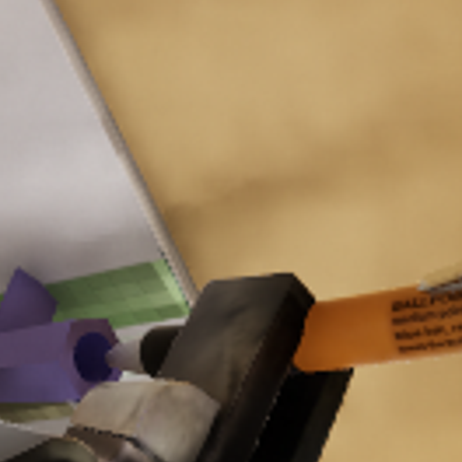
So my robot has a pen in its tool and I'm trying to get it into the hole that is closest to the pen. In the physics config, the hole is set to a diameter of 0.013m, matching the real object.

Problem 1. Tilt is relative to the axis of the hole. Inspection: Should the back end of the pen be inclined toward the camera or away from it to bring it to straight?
The back end should be inclined 3.8° away from the camera.
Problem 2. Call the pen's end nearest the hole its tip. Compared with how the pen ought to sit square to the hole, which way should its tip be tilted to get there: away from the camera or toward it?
Toward it
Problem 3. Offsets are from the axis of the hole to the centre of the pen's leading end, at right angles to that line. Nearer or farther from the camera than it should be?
nearer
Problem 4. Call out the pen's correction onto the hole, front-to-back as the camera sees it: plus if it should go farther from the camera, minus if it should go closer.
+2.8 mm
